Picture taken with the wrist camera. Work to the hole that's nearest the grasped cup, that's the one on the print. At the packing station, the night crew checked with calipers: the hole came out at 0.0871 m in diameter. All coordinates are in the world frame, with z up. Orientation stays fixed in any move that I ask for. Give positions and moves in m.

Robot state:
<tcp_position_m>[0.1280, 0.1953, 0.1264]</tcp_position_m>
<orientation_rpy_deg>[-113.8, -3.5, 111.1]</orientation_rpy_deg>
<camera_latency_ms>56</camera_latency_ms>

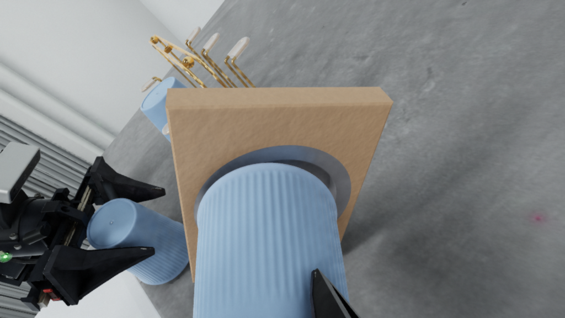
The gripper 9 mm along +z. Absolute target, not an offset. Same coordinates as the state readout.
[0.1280, 0.1953, 0.1354]

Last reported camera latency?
56 ms
